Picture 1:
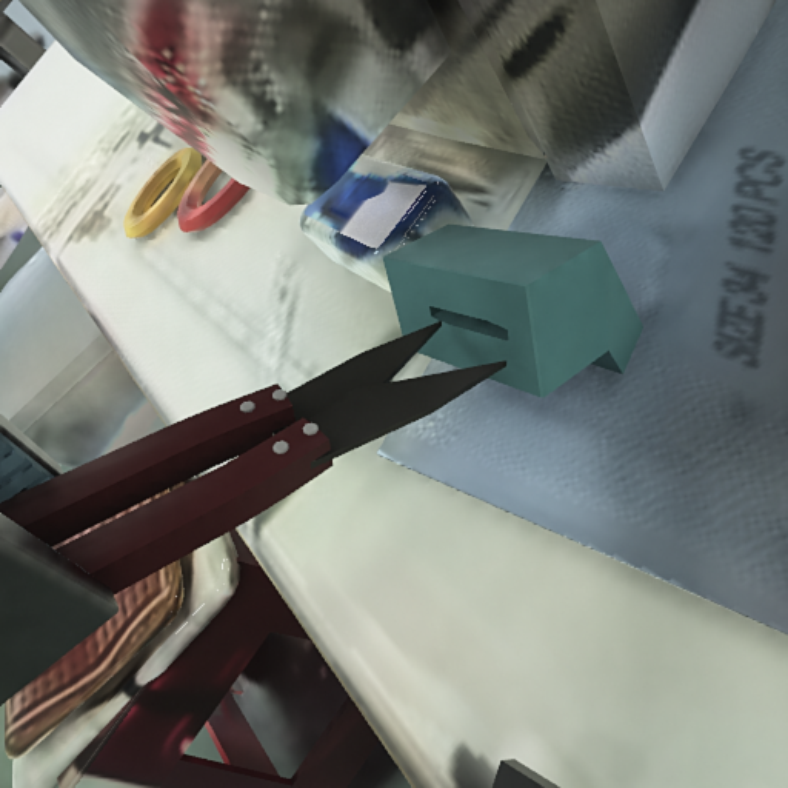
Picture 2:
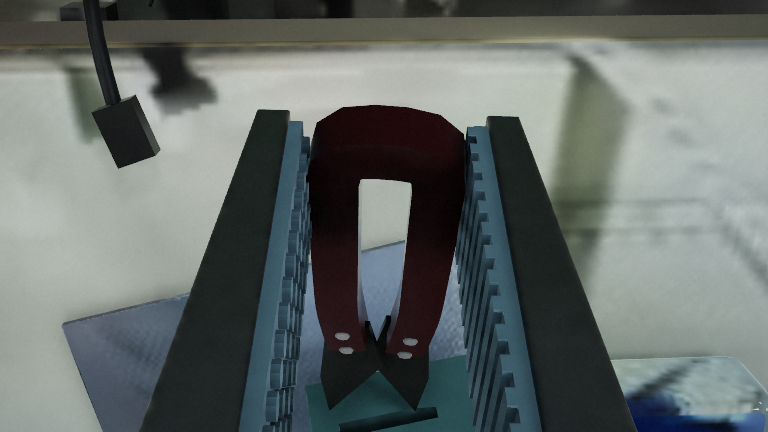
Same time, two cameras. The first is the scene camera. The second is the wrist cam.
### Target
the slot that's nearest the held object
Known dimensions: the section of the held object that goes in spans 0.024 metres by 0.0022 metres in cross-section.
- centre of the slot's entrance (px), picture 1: (466, 322)
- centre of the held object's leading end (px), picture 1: (472, 342)
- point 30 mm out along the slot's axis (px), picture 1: (364, 383)
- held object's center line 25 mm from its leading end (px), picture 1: (382, 387)
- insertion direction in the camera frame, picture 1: [0.76, -0.48, 0.44]
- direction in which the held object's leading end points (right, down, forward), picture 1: [0.81, -0.41, 0.42]
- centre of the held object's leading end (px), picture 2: (372, 408)
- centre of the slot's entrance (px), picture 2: (388, 420)
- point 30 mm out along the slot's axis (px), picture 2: (384, 369)
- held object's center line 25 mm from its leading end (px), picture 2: (375, 369)
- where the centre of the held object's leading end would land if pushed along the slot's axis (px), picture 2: (373, 411)
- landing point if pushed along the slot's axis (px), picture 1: (479, 337)

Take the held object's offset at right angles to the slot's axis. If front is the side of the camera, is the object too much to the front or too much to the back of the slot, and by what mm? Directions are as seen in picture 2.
Too much to the back, 2.9 mm.

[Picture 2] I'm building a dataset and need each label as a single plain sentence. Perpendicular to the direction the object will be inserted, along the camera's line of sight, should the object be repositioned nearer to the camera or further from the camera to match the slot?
It should be repositioned nearer to the camera.

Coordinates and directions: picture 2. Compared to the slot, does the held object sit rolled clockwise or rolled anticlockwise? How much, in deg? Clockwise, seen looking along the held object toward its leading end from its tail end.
10° clockwise

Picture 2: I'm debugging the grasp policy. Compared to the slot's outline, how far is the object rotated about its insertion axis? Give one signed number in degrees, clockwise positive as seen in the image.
10°

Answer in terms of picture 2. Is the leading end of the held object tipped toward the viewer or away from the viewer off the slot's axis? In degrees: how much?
3° away

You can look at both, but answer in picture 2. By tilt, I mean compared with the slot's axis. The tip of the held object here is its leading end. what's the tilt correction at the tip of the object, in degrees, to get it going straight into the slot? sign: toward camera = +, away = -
+3°

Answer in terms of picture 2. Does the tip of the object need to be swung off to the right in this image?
Yes.

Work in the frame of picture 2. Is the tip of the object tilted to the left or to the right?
The tip is tilted to the left.
